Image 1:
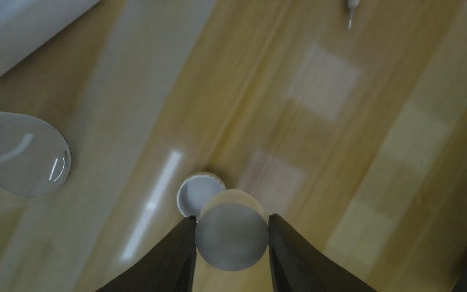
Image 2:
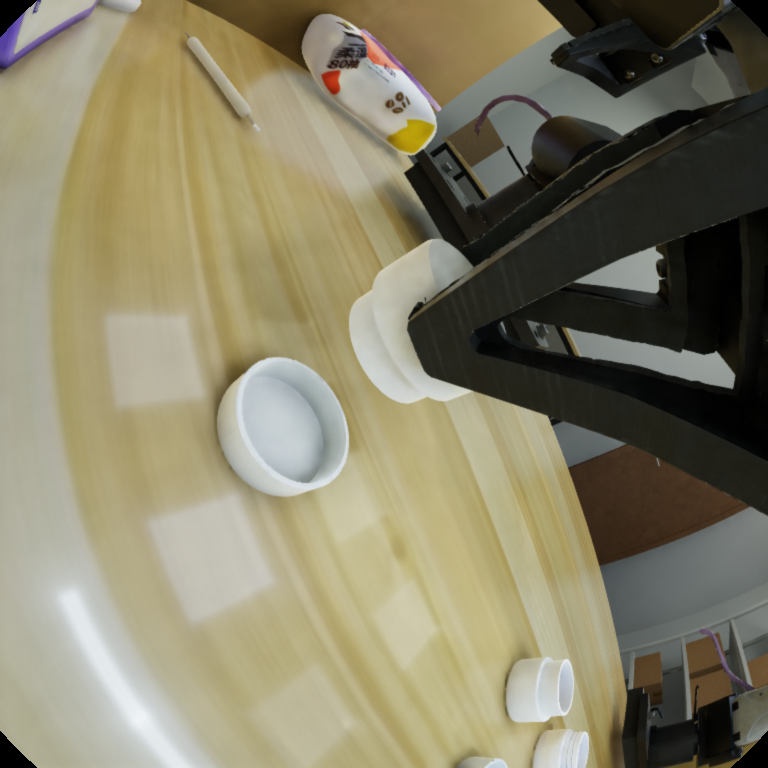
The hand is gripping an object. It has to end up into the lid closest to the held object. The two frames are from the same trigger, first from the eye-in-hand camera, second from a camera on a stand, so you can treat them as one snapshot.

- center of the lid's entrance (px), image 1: x=202, y=199
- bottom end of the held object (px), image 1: x=232, y=213
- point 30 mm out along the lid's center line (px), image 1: x=197, y=220
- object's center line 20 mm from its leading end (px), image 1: x=232, y=233
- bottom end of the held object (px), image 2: x=391, y=347
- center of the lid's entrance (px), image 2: x=298, y=419
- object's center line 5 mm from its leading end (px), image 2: x=407, y=339
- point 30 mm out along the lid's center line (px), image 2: x=395, y=364
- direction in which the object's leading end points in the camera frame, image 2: [-0.74, 0.34, 0.58]
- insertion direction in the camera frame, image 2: [-0.75, 0.41, 0.53]
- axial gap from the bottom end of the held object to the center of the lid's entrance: 21.4 mm
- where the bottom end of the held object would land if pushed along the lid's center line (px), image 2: x=333, y=382
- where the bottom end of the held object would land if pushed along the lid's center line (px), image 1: x=230, y=199
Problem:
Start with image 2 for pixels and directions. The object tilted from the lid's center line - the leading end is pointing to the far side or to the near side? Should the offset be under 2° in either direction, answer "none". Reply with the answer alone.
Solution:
far side
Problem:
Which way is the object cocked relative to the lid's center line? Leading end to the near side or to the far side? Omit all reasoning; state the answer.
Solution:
far side
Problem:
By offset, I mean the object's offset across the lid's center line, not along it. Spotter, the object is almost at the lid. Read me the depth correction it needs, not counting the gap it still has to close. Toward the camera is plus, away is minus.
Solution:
+18.6 mm
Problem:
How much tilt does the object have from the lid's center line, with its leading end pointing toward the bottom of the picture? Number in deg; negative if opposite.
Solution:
-3.2
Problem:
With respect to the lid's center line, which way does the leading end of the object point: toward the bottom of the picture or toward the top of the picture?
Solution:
up
